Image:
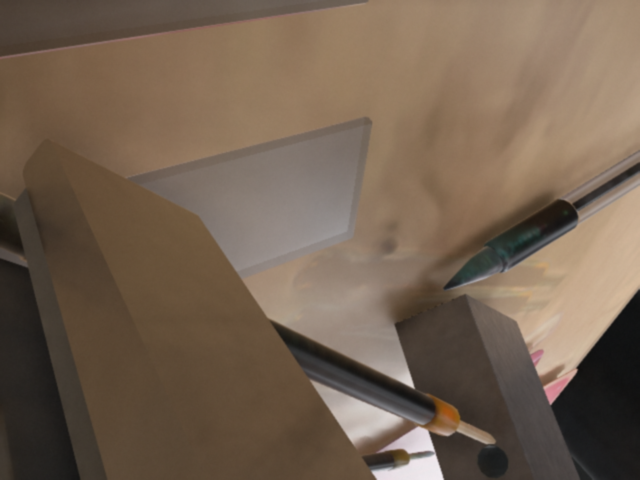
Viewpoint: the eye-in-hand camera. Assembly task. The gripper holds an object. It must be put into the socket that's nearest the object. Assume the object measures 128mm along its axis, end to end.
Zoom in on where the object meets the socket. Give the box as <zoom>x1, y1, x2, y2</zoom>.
<zoom>430, 360, 550, 480</zoom>
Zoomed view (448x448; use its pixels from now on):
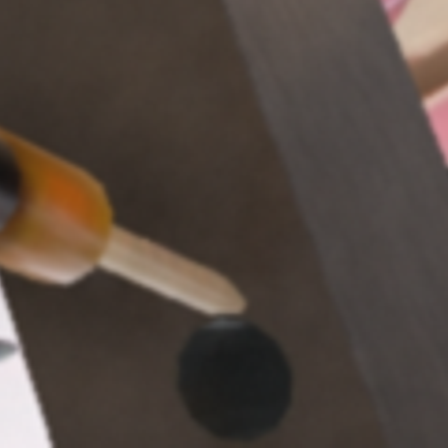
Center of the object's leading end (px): (237, 304)
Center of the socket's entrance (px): (234, 380)
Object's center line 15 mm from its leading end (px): (115, 249)
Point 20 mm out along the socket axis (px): (123, 396)
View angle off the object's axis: 27 degrees
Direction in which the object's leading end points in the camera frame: [0.62, 0.41, 0.67]
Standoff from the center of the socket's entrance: 2.0 mm
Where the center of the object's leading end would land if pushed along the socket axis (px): (247, 303)
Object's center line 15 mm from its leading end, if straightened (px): (157, 309)
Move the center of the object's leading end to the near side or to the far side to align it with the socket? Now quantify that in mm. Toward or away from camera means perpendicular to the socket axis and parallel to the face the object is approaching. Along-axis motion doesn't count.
1.6 mm to the far side
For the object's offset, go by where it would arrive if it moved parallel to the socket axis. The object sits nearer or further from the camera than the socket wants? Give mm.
Nearer, 1.6 mm.
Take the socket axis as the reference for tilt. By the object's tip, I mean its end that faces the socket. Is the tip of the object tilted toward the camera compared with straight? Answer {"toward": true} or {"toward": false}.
{"toward": true}
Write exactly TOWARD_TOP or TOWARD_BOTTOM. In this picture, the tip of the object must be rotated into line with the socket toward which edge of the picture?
TOWARD_TOP
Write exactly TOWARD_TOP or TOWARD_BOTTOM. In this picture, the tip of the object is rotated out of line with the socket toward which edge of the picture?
TOWARD_BOTTOM
